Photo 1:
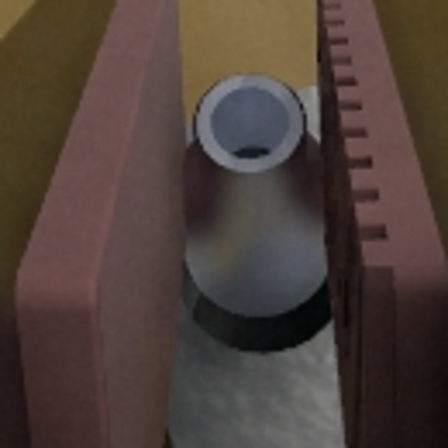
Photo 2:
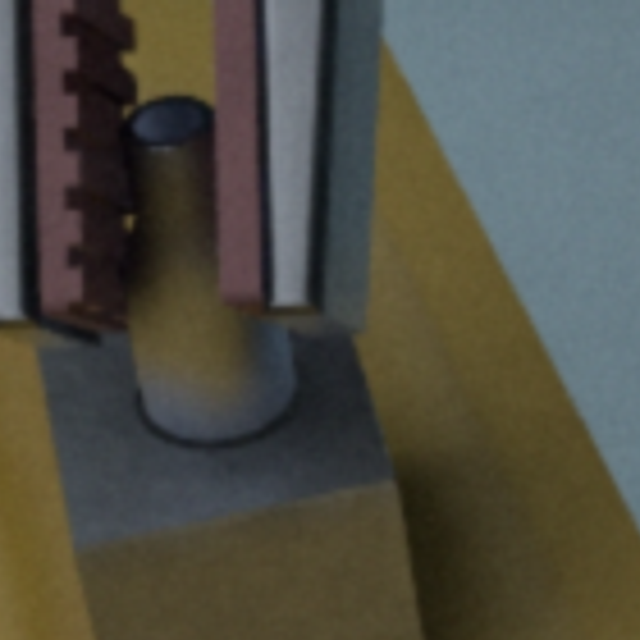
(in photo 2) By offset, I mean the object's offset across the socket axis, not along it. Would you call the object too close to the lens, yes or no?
Yes
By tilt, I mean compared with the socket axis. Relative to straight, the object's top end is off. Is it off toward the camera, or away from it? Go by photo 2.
away
